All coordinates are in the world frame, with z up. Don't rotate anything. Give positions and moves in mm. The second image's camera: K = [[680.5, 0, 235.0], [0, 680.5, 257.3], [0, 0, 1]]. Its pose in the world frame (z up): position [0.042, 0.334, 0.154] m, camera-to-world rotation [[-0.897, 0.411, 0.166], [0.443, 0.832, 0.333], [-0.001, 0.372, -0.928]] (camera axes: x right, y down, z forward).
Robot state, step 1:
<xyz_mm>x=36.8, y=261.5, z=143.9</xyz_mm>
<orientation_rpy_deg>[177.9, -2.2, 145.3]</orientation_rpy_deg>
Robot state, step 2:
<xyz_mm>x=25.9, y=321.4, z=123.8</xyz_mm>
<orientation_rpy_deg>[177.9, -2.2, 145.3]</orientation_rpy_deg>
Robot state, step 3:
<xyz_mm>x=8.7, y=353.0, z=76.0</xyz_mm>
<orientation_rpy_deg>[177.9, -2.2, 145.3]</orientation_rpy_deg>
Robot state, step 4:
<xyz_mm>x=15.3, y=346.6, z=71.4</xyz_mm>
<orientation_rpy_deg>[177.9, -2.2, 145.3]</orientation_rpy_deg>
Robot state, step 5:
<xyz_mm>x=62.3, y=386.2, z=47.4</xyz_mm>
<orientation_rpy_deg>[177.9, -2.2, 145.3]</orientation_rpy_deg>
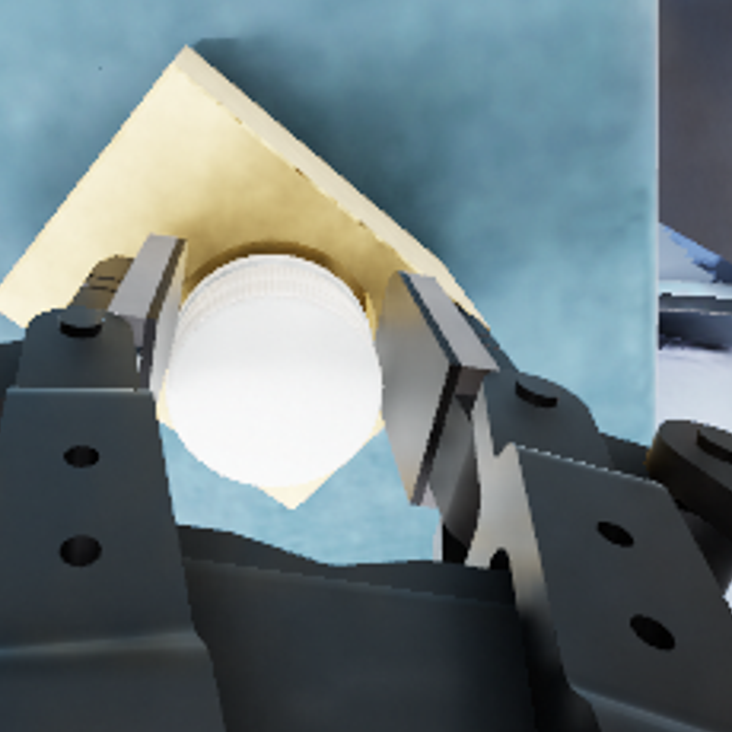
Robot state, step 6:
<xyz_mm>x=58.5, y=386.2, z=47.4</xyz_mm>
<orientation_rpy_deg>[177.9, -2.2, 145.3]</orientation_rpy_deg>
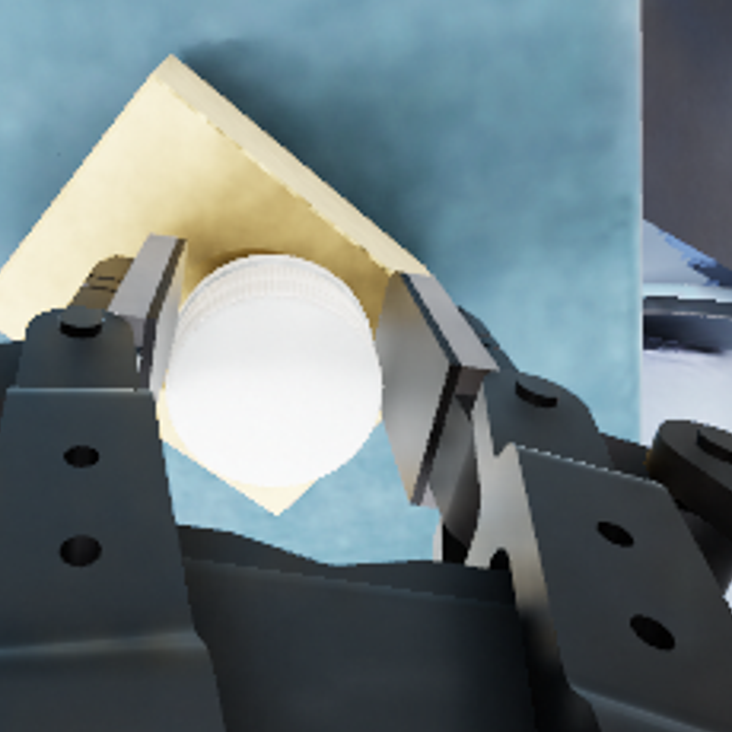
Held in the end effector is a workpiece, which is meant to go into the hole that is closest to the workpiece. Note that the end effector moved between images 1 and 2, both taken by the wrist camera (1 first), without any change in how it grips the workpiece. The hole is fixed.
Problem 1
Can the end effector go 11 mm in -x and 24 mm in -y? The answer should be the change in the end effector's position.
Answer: x=-11.0, y=-24.0, z=0.0
